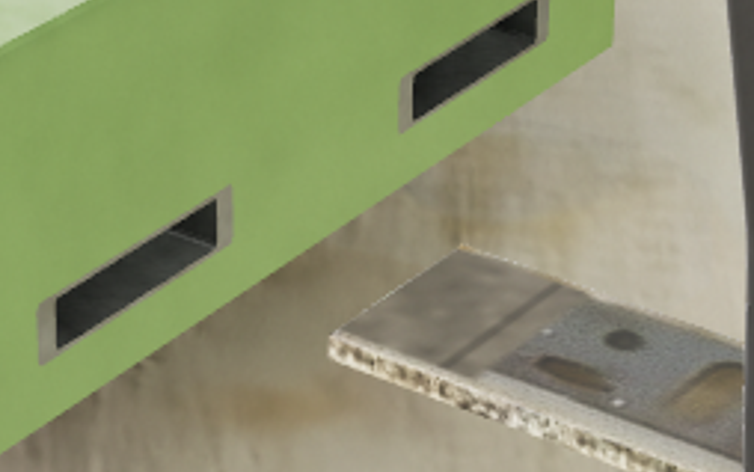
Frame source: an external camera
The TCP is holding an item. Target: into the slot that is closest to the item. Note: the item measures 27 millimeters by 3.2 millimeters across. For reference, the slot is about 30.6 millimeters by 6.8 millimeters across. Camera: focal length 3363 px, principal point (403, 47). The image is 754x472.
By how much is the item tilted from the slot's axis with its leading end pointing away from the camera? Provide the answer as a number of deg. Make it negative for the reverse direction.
-0.3
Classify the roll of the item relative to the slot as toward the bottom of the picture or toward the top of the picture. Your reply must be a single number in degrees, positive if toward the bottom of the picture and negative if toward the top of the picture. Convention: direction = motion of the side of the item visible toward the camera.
-1.1
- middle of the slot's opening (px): (138, 272)
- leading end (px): (396, 299)
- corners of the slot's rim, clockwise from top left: (54, 299), (216, 197), (217, 247), (56, 351)
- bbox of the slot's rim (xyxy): [54, 197, 217, 351]
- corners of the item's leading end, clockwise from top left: (327, 333), (462, 242), (461, 267), (326, 359)
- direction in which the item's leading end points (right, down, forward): [-0.83, -0.26, 0.49]
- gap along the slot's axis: 33 mm
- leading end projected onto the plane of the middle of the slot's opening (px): (161, 218)
